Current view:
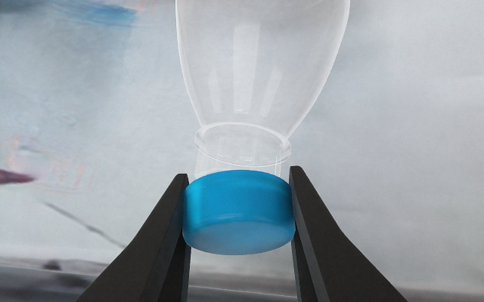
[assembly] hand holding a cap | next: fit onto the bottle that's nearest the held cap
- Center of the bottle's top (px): [237, 184]
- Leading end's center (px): [237, 194]
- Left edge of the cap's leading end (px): [183, 194]
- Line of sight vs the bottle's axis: 71°
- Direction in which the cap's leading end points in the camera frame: [-0.03, -0.85, 0.52]
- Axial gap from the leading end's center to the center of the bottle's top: 3 mm
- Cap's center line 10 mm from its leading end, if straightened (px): [233, 227]
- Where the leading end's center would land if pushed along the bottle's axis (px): [239, 184]
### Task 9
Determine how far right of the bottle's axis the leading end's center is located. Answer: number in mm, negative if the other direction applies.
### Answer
1
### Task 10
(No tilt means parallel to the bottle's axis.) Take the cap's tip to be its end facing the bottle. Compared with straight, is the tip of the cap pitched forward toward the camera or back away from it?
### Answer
The tip is pitched back away from the camera.
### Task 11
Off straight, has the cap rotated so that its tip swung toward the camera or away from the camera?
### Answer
Away from the camera
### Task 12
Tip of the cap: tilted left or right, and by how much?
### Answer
Left by 9°
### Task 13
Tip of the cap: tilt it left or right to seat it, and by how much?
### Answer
Right by 9°
